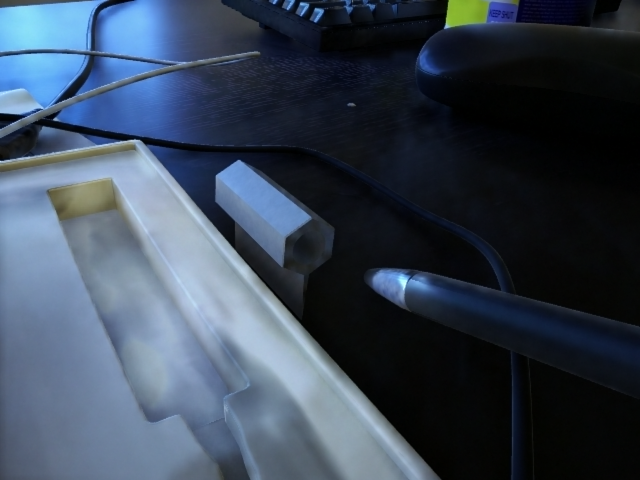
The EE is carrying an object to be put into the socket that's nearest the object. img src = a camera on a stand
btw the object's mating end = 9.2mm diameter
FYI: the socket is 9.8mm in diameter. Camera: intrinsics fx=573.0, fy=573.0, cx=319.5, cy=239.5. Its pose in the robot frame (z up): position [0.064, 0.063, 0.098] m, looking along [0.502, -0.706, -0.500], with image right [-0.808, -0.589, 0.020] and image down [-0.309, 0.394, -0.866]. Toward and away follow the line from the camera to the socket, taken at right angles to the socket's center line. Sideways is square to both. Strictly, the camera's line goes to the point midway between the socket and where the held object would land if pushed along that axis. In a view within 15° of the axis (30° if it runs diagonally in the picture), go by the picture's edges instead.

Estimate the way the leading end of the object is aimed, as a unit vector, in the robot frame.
[0.82, -0.43, -0.37]
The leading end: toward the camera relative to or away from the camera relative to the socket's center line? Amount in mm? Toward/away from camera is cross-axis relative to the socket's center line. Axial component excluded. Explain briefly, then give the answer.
Leading end at x=370, y=277, socket at x=309, y=248
Gap along the axis ≈ 16.0 mm
Pushed straight in, it lands at x=335, y=248
Its miss has a component of 20.1 px away from the camera
Scale that way ≈ 2.76 px/mm
Offset = 20.1 / 2.76 = 7.3 mm
Answer: 7.3 mm away
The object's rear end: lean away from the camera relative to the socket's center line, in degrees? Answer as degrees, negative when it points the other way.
-20
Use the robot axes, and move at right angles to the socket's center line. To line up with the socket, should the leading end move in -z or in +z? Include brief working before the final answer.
Move down in the image ≈ 4.5 mm, along [0.28, 0.69, -0.67]
Move away from the camera ≈ -7.3 mm, along [-0.25, -0.62, -0.74]
z: 4.5 × -0.67 + -7.3 × -0.74 = 2.4 mm
Answer: +z
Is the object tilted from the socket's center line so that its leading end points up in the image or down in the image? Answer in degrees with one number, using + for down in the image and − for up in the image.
+11
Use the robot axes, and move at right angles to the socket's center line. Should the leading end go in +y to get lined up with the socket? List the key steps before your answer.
Move down in the image ≈ 4.5 mm, along [0.28, 0.69, -0.67]
Move away from the camera ≈ -7.3 mm, along [-0.25, -0.62, -0.74]
y: 4.5 × 0.69 + -7.3 × -0.62 = 7.6 mm
Answer: yes
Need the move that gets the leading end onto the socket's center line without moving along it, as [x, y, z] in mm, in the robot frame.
[3.1, 7.6, 2.4]
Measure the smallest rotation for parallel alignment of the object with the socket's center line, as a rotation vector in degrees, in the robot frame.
[-8, -20, 5]
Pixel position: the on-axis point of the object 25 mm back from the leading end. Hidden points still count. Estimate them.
x=431, y=296
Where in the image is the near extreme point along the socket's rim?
x=298, y=238
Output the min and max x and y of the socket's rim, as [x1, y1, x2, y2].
[292, 230, 325, 265]
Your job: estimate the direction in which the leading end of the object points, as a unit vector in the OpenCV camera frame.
[-0.42, -0.10, 0.90]
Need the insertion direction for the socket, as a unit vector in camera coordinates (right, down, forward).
[-0.52, -0.44, 0.73]
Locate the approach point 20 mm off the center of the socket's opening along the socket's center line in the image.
x=353, y=286
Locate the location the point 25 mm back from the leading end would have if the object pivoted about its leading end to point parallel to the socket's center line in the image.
x=439, y=333
